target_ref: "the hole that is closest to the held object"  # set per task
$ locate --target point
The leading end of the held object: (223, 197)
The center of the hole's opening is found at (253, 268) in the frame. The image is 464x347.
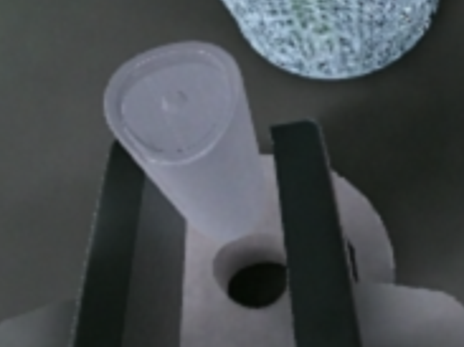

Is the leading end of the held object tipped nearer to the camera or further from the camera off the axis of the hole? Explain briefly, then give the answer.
If it were straight, the held object would be seen about 28° from end-on
It's seen about 21° from end-on
Its tail end leans 28 - 21 = 7° nearer to the camera, so its leading end points further from the camera
So: Further
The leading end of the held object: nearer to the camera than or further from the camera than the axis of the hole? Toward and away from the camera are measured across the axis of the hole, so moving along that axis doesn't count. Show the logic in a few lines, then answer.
Leading end at (223, 197), hole at (253, 268)
Gap along the axis ≈ 27.4 mm
Pushed straight in, it lands at (243, 251)
Its miss has a component of 20.0 px further from the camera
Scale that way ≈ 4.18 px/mm
Offset = 20.0 / 4.18 = 4.8 mm
So: Further
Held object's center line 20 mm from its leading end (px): (198, 150)
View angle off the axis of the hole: 19 degrees
